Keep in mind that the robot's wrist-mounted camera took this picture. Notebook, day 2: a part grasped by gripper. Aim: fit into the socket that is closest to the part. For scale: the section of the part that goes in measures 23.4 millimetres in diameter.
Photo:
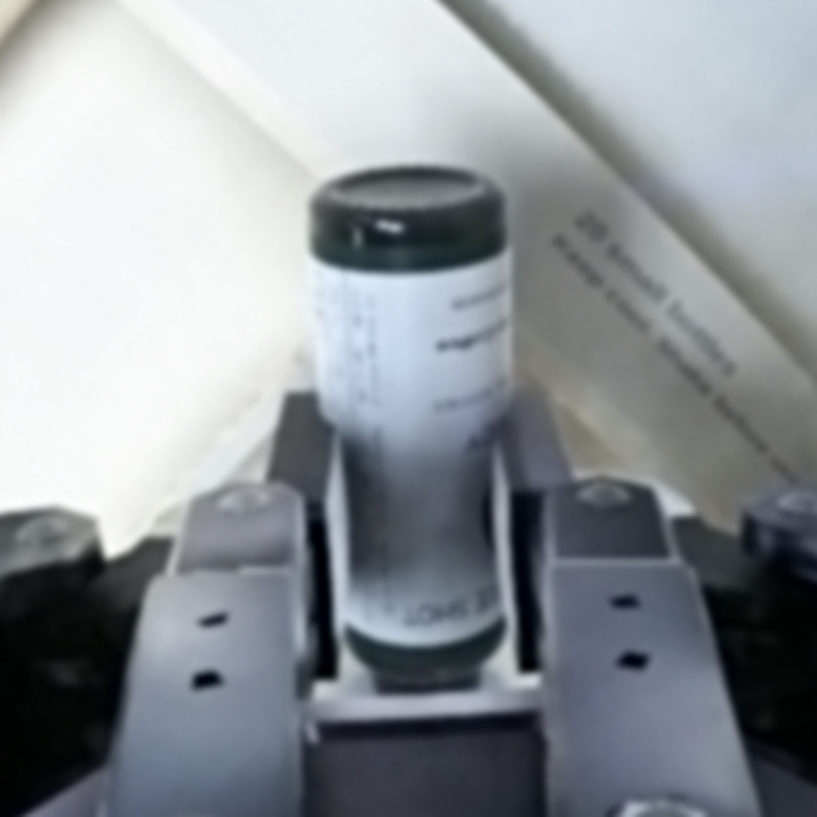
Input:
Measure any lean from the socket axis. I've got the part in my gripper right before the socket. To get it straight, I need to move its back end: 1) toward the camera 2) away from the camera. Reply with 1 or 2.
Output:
2

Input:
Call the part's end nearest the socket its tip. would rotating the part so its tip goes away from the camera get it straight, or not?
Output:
no

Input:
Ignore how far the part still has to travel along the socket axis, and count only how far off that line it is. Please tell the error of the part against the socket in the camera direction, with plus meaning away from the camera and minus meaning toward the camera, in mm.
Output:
+2 mm
